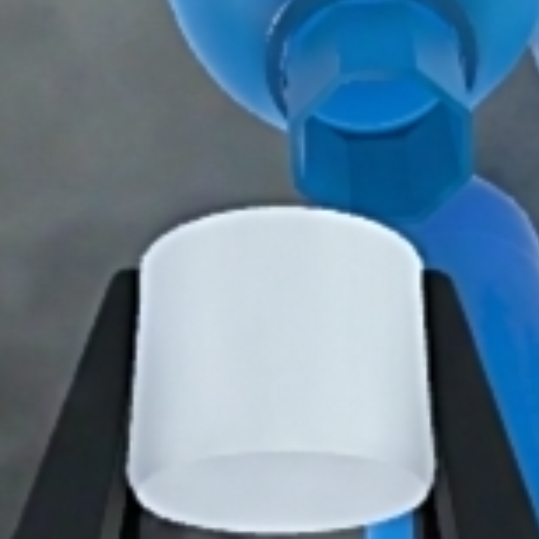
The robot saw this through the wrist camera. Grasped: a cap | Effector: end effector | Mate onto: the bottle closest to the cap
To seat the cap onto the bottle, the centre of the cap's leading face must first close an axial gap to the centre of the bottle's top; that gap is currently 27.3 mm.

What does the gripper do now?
Tilt the cap's tail end 26° closer to the camera, pivoting on its leading end. Shift the cap 13 mm right and 1 mm farther from the camera. Then push it straight on.

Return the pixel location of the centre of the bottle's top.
(381, 151)

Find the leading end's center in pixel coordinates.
(281, 276)

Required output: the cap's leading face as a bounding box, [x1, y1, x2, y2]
[139, 206, 421, 333]

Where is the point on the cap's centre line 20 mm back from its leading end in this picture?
(282, 456)

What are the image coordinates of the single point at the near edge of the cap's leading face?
(270, 207)

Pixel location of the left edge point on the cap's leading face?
(141, 281)

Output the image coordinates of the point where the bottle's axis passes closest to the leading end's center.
(396, 279)

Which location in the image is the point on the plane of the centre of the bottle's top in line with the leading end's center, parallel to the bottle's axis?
(284, 148)

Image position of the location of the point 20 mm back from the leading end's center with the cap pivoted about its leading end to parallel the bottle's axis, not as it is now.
(278, 405)

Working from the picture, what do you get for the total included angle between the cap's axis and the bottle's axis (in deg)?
26°
